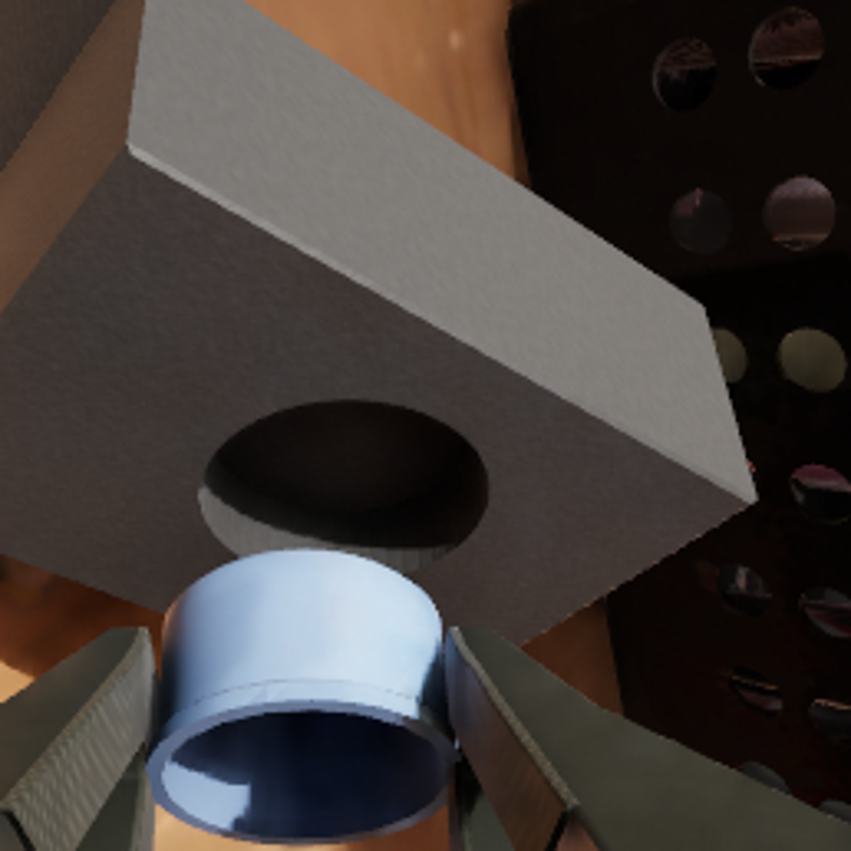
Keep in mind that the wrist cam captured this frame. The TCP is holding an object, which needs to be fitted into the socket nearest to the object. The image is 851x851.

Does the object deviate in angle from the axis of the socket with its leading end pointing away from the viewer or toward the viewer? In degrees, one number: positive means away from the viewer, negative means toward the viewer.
0
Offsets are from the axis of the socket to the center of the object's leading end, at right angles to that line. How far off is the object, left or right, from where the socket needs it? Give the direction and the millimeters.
5.3 mm left
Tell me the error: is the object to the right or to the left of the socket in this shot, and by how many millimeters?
To the left, 5.3 millimeters
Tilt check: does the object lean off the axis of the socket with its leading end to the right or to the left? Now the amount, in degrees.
0°
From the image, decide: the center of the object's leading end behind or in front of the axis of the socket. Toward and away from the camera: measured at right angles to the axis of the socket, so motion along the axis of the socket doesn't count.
behind
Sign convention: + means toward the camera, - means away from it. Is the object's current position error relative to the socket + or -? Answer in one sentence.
The error is -.
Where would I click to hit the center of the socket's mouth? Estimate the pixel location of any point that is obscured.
(344, 499)
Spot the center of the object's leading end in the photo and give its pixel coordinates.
(302, 622)
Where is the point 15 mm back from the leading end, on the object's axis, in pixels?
(303, 737)
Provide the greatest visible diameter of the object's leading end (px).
267
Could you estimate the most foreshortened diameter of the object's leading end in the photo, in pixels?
149
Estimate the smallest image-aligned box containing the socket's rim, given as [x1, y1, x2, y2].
[199, 400, 489, 582]
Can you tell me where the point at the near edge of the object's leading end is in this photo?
(298, 541)
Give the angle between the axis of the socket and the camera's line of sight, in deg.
52
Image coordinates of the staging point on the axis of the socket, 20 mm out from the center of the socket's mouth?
(348, 640)
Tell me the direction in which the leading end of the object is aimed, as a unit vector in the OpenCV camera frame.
[-0.02, -0.79, 0.61]
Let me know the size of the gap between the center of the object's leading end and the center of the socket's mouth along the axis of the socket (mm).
15.3
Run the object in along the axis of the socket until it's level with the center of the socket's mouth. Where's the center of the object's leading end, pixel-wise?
(301, 517)
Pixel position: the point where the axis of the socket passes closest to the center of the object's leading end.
(347, 605)
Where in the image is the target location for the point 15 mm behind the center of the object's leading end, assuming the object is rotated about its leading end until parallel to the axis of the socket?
(302, 738)
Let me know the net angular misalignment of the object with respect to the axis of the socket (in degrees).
1
